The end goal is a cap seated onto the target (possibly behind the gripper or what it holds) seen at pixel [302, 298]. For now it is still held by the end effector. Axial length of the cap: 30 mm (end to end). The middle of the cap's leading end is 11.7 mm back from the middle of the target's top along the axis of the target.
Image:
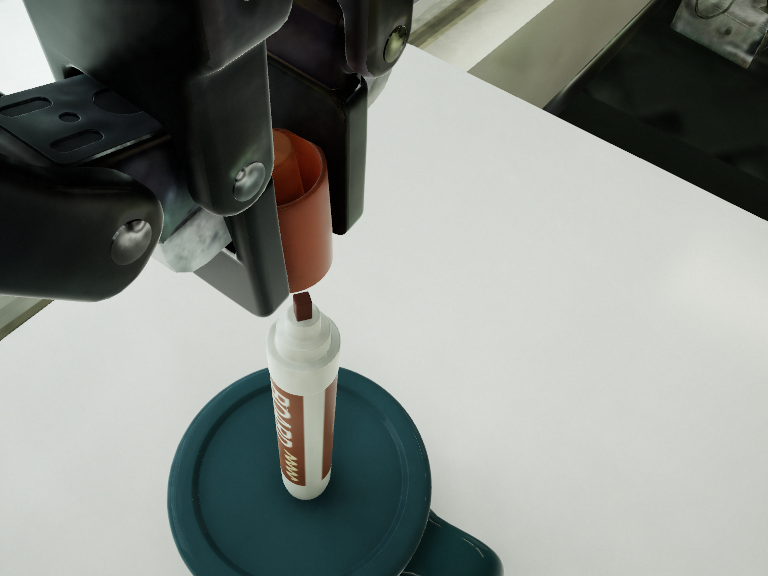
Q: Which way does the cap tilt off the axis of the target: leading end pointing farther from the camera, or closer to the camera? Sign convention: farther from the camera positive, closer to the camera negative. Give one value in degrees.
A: 2
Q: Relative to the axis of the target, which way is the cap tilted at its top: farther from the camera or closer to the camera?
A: Closer
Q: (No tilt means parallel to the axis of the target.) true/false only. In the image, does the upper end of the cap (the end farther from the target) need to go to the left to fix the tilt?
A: false
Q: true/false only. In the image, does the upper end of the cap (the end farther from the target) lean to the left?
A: true
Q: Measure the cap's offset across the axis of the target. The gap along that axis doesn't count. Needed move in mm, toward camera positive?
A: 2.2 mm
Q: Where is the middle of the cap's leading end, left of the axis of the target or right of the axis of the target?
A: Left
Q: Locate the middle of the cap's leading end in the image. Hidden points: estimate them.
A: [288, 257]
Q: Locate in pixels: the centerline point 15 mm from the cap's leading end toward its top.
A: [278, 208]
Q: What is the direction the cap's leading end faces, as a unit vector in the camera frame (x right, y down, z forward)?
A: [0.01, 0.55, 0.84]
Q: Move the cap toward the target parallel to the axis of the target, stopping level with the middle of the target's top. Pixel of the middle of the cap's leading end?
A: [290, 290]
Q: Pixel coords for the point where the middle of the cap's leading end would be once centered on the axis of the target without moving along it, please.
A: [301, 265]
